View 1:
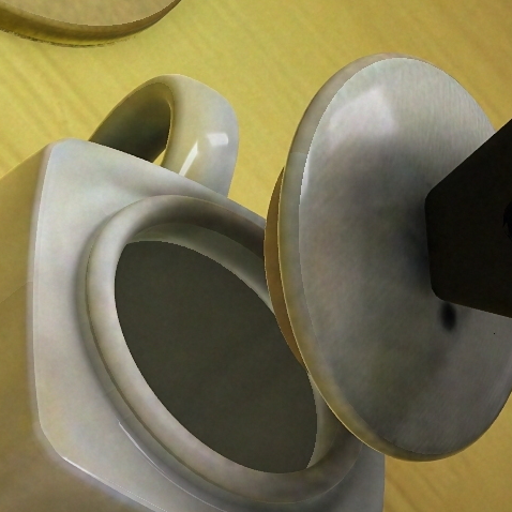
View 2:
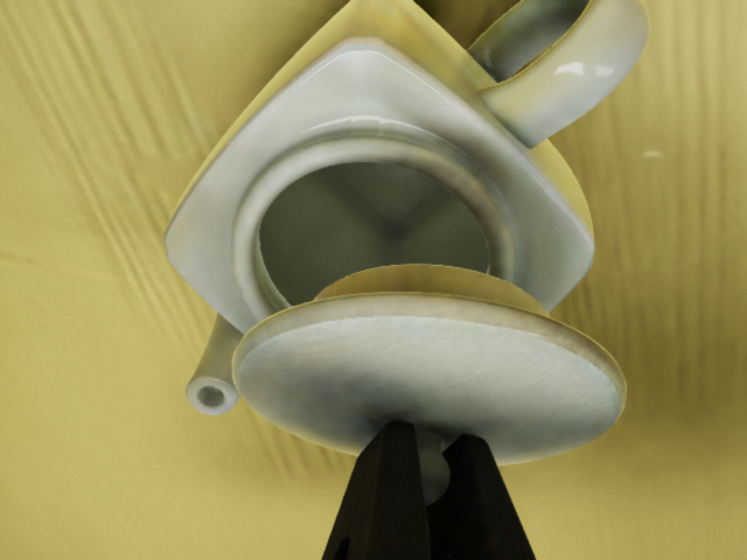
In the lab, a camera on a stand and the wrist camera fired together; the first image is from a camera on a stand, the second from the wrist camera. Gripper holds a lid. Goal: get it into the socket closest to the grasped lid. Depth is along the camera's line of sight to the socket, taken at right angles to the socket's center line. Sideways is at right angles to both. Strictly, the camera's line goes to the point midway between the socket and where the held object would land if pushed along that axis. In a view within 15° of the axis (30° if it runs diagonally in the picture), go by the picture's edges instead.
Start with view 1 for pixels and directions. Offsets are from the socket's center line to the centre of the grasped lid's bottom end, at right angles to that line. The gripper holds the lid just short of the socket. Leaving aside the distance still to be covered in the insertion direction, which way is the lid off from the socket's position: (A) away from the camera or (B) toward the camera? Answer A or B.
A

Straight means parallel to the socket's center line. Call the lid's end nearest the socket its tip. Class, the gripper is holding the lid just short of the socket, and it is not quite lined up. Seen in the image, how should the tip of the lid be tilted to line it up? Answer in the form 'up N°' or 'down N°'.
down 25°
